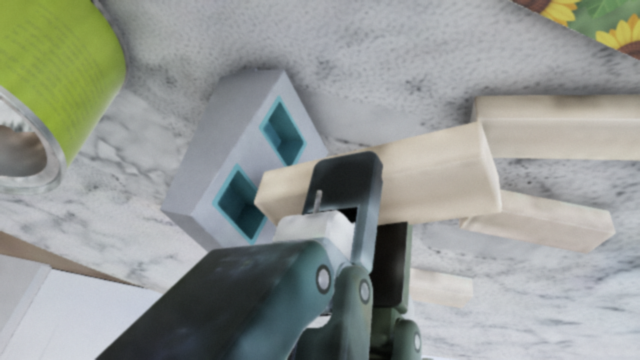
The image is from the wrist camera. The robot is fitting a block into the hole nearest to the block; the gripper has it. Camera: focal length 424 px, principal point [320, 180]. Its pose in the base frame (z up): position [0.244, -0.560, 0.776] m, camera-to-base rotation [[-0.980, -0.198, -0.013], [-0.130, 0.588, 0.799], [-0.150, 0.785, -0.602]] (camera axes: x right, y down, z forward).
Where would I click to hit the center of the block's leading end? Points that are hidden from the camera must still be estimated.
[276, 207]
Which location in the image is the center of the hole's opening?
[244, 206]
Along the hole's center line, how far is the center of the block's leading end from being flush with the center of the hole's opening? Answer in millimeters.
18 mm
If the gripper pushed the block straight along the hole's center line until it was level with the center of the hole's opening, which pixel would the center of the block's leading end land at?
[239, 201]
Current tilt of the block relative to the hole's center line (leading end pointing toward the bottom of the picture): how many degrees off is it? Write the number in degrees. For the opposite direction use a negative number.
16.3
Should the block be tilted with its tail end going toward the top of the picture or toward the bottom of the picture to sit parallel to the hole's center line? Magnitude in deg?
down, 16.3 degrees
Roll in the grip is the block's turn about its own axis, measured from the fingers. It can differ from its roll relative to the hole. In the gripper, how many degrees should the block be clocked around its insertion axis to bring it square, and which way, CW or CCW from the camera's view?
2.4° CCW
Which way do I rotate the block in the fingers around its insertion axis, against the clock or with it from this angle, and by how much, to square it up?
Against the clock, 2.4°
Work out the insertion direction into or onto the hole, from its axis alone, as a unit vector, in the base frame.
[0.85, 0.47, -0.26]
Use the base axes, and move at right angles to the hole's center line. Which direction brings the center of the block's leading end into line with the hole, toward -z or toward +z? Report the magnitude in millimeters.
0 mm
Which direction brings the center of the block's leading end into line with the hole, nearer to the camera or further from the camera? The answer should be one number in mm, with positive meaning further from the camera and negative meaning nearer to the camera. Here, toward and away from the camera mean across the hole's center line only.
4
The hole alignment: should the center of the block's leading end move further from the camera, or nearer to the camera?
further
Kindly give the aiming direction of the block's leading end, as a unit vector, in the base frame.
[0.81, 0.59, -0.01]
